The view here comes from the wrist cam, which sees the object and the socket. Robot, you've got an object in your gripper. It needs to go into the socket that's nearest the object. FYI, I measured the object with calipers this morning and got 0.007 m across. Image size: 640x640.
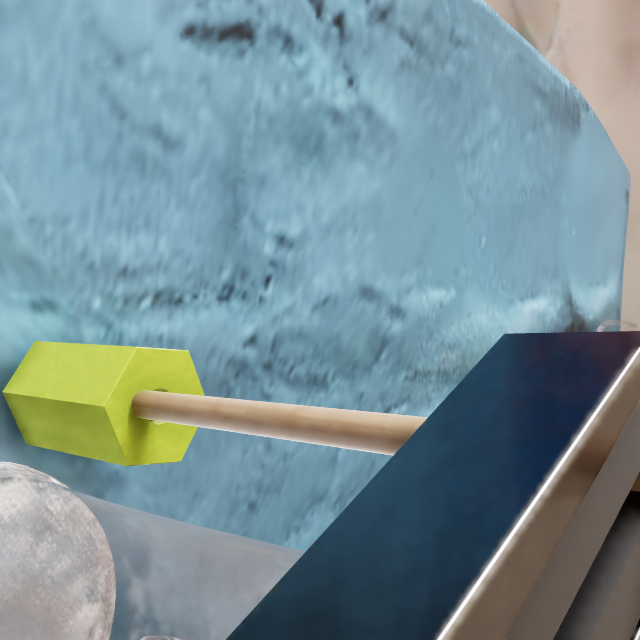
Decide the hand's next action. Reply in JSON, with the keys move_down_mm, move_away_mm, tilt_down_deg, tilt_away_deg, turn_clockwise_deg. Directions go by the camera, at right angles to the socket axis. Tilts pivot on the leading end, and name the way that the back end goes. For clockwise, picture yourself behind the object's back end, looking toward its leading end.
{"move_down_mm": -0.1, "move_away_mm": 6.1, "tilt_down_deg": 0, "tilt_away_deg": 9, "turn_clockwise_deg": 0}
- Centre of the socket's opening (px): (159, 406)
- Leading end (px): (142, 404)
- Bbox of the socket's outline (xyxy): [145, 387, 174, 424]
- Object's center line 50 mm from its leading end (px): (267, 419)
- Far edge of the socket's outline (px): (174, 408)
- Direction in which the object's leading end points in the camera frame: [-0.67, 0.02, 0.74]

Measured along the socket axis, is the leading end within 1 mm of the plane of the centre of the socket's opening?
Yes
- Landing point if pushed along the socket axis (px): (140, 404)
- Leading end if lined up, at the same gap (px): (161, 406)
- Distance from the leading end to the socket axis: 6.1 mm
